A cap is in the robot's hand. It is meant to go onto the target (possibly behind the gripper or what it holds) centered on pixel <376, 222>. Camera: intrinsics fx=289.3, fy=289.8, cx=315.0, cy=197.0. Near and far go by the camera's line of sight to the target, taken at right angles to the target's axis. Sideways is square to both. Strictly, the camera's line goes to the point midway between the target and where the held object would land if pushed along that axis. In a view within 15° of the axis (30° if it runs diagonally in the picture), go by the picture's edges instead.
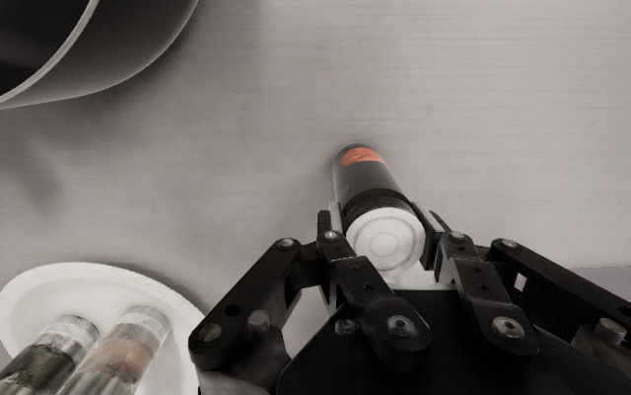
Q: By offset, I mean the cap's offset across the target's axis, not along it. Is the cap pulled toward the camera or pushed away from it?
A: pushed
